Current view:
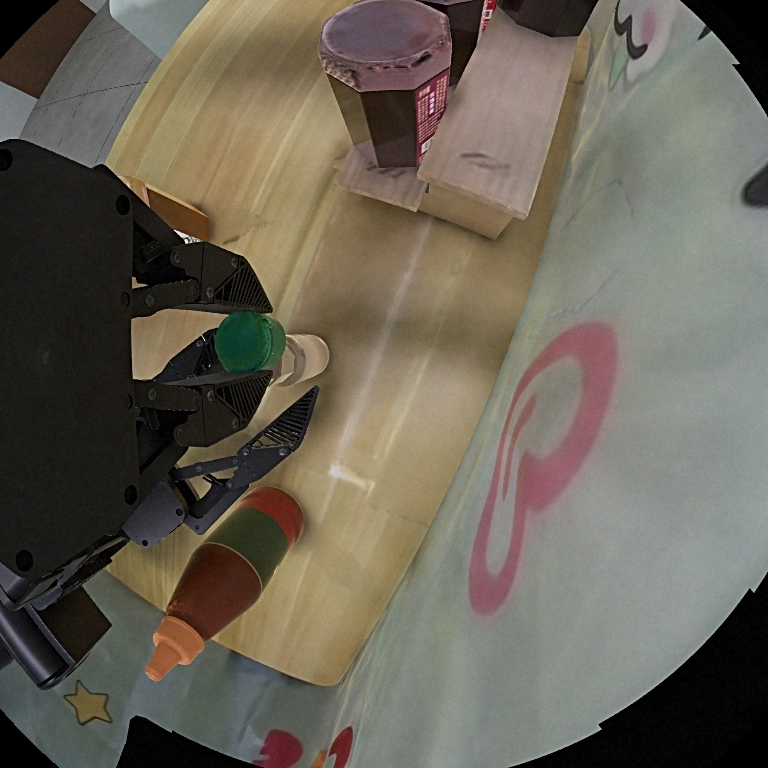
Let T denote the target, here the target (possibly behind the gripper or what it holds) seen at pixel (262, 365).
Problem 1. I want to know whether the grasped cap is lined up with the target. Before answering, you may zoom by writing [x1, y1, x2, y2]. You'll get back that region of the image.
[190, 270, 350, 430]
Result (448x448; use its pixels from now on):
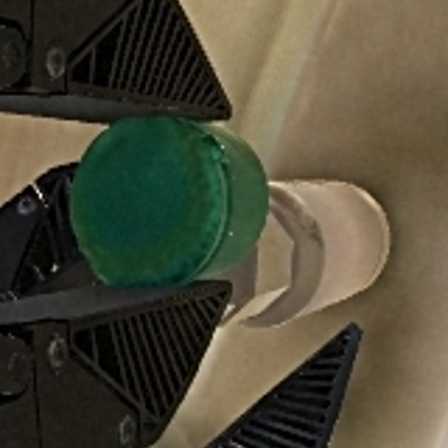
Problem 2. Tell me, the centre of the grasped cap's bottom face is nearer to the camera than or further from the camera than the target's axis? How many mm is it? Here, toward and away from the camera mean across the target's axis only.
Nearer, 3.6 mm
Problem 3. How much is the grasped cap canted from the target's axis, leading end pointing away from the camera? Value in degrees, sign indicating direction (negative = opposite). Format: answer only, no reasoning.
0
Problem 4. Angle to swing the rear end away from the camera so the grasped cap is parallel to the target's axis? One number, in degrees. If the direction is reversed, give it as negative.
0
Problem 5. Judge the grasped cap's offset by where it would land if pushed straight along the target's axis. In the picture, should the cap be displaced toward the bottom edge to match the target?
Yes
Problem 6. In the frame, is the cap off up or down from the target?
up
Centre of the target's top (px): [202, 266]
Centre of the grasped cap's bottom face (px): [199, 200]
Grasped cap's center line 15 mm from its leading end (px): [167, 201]
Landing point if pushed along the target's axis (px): [209, 199]
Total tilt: 1 degree
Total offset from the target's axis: 14.9 mm
